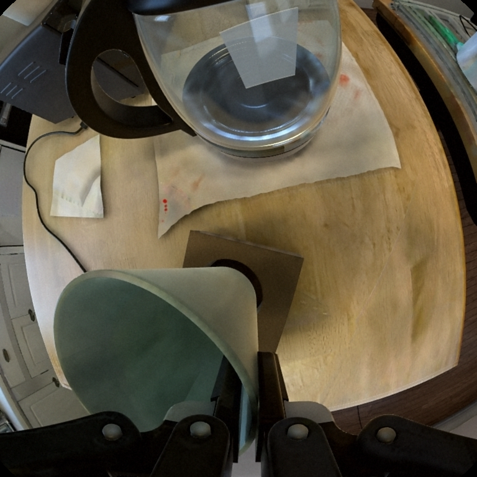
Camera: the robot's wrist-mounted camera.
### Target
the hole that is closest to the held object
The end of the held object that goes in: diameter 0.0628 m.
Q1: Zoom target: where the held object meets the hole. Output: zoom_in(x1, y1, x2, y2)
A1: zoom_in(80, 210, 330, 460)
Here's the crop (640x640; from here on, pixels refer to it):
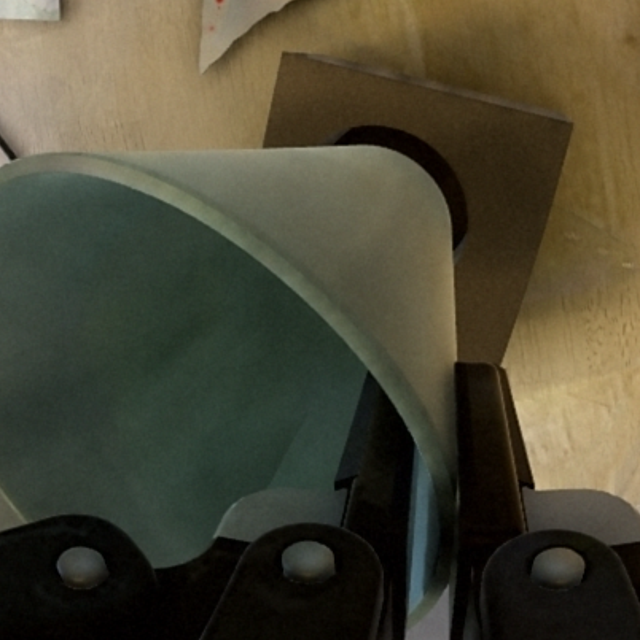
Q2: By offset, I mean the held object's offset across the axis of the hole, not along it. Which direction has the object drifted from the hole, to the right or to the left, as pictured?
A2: It has drifted to the right.
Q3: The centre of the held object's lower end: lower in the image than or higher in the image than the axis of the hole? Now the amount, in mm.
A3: Higher, 2.0 mm
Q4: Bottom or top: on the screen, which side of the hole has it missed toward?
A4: top
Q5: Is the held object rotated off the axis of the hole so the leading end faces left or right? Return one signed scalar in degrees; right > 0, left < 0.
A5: 0.5
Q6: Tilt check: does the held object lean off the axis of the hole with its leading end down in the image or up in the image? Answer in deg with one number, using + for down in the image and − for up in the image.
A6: -0.8
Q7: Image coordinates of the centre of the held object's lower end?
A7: [368, 226]
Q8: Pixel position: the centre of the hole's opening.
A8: [374, 217]
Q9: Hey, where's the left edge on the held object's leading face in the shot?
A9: [290, 220]
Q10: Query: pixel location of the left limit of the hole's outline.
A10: [287, 211]
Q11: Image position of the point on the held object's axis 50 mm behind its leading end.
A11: [316, 281]
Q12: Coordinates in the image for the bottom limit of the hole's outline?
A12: [375, 302]
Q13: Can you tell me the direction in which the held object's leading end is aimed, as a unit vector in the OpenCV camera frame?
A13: [0.19, -0.02, 0.98]
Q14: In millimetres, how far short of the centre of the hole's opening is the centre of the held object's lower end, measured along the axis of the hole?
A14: 19.5 mm
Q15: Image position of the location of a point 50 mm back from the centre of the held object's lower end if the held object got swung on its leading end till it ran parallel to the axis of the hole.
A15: [317, 279]
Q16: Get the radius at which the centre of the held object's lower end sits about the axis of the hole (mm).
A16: 3.4 mm
